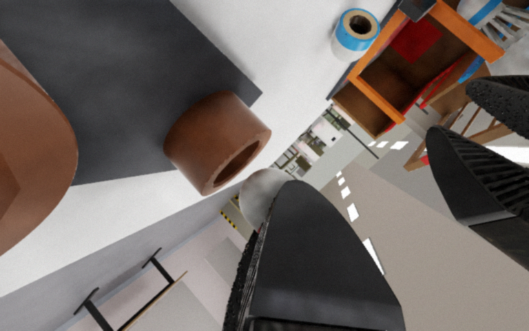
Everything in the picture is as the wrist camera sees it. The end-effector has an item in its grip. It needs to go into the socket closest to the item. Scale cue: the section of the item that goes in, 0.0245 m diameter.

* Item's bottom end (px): [249, 177]
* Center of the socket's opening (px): [238, 164]
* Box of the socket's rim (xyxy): [213, 140, 262, 186]
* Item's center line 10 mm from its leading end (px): [264, 193]
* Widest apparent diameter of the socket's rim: 66 px
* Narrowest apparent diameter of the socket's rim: 13 px
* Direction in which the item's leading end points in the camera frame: [-0.70, -0.67, 0.27]
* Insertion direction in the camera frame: [-0.69, -0.71, 0.11]
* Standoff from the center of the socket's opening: 7.7 mm
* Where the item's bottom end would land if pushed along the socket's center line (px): [237, 165]
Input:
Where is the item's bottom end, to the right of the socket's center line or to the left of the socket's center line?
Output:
Left
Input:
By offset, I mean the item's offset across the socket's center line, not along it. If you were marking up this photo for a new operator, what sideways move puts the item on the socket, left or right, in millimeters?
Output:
Right, 0.8 mm
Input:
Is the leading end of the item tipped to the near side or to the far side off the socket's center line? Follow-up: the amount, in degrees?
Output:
9.1 degrees to the far side
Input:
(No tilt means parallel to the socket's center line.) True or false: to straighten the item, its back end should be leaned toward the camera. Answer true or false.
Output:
false
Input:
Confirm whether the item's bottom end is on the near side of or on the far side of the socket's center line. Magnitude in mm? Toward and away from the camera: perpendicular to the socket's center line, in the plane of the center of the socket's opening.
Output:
Unclear from this view: somewhere between 8.0 mm to the near side and 3.0 mm to the far side. A closer look or another angle would help.
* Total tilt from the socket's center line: 9.2 degrees
